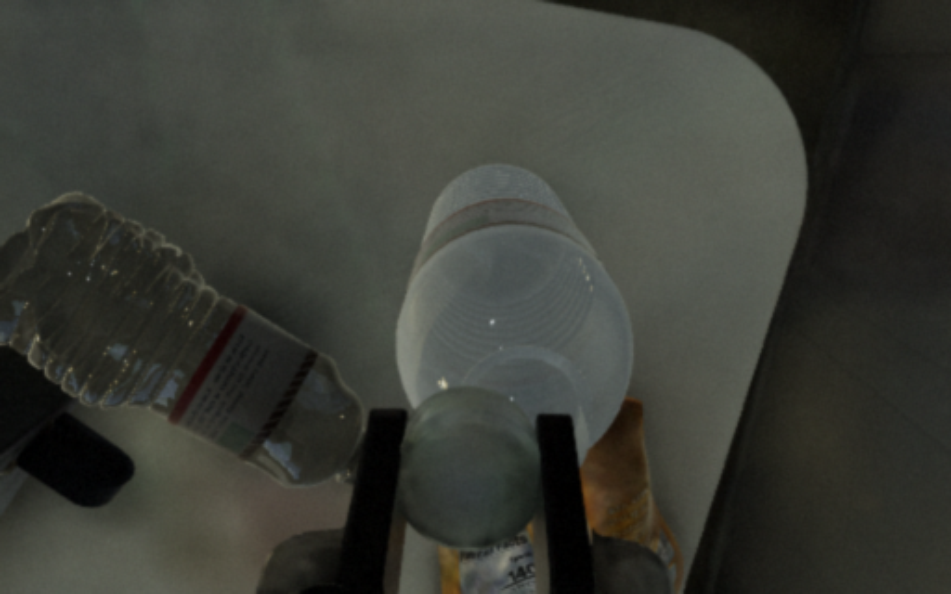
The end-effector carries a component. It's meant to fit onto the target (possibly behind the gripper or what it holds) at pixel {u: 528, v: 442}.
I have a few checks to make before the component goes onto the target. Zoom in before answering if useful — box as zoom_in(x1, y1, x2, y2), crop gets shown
zoom_in(290, 214, 670, 594)
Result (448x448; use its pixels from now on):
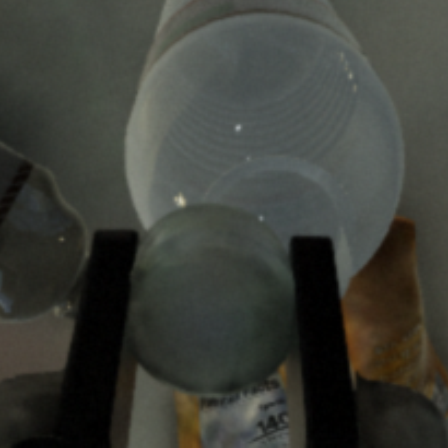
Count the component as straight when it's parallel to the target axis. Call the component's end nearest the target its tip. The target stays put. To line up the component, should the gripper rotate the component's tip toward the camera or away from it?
Rotate the tip 8° toward the camera.
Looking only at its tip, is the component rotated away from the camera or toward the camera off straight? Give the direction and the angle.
Away from the camera, 8°
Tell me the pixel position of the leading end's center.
(210, 280)
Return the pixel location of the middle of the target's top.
(281, 269)
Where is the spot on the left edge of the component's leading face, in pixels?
(128, 286)
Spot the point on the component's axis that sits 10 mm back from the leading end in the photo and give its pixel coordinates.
(210, 307)
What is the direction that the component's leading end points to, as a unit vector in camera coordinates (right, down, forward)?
[-0.02, -0.18, 0.98]
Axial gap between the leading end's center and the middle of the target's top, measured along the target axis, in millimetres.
3.7 mm
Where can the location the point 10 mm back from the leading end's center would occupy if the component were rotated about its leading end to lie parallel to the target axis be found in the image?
(209, 315)
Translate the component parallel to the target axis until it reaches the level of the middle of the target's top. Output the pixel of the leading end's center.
(210, 269)
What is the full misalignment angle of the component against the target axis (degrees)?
8
